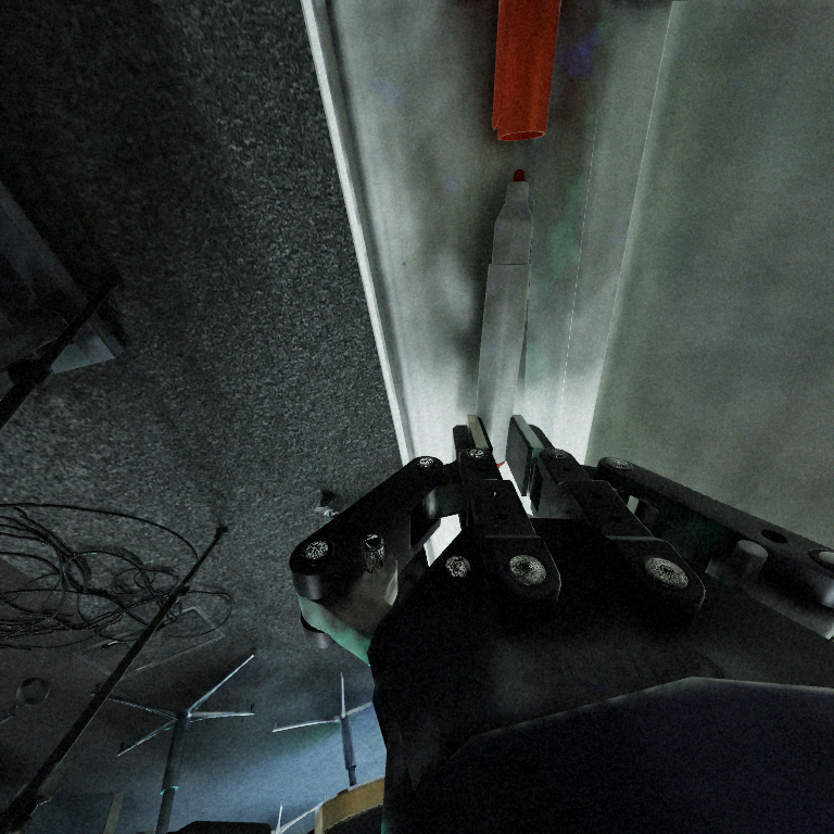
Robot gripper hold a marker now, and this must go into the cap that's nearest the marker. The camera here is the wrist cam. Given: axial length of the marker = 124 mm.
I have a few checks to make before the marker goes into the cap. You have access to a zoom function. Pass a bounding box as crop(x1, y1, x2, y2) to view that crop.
crop(440, 120, 620, 300)
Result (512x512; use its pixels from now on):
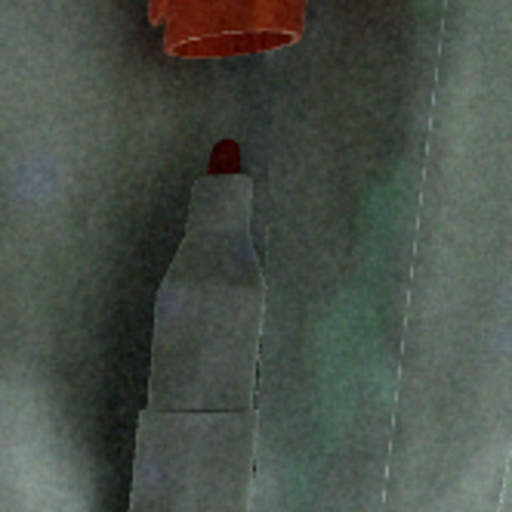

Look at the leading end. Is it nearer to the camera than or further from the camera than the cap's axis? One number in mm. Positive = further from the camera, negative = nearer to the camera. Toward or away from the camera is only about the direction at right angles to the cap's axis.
-2.0

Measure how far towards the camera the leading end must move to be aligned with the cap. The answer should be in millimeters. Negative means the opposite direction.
-2.0

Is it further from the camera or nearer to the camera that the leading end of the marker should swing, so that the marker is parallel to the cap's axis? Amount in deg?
Nearer, 6°

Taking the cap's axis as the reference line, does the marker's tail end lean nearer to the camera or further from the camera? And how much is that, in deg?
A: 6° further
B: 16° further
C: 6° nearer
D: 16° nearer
C
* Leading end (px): (226, 139)
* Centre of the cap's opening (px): (232, 44)
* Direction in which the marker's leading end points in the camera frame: [-0.01, -0.90, -0.44]

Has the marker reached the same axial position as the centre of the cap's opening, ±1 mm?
No
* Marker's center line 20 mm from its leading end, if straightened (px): (209, 326)
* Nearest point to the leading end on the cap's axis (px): (223, 141)
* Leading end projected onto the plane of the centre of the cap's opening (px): (236, 41)
